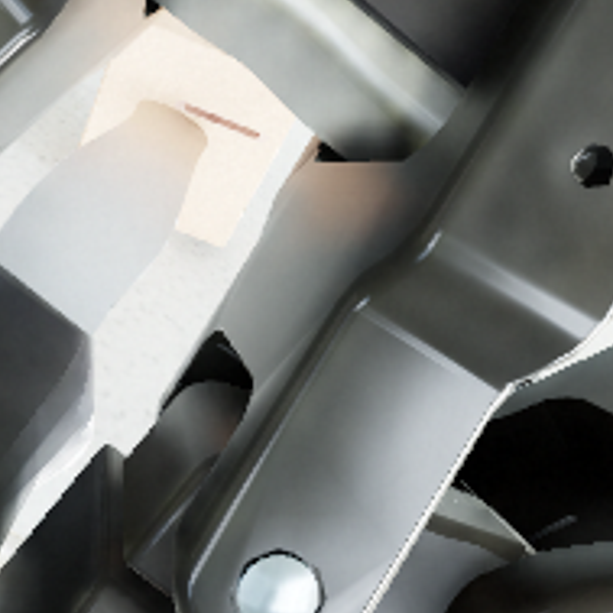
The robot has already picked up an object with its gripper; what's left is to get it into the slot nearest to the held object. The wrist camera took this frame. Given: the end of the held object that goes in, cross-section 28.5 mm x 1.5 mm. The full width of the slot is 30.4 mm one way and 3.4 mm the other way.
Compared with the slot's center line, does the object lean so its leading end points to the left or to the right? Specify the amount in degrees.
3 degrees right
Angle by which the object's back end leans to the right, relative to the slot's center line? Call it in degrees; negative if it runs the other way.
-3
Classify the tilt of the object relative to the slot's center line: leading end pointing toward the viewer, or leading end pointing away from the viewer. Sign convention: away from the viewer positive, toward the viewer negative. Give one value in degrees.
14
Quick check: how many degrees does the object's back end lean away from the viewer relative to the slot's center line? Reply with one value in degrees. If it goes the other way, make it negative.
-14
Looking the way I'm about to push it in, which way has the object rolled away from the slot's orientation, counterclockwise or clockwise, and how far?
Clockwise, 8°.
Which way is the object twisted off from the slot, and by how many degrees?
Clockwise, 8°
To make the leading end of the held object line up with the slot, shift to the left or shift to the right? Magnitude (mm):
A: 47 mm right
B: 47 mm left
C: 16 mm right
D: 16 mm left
C
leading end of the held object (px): [180, 113]
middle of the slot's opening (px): [221, 121]
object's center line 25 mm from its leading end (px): [171, 127]
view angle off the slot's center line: 26 degrees
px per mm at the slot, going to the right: 2.7
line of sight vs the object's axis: 13 degrees
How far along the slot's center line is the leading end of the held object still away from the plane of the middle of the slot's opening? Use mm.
Unclear from this far: about 0 to 9 mm. A closer look would help.
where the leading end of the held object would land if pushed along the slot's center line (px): [181, 112]
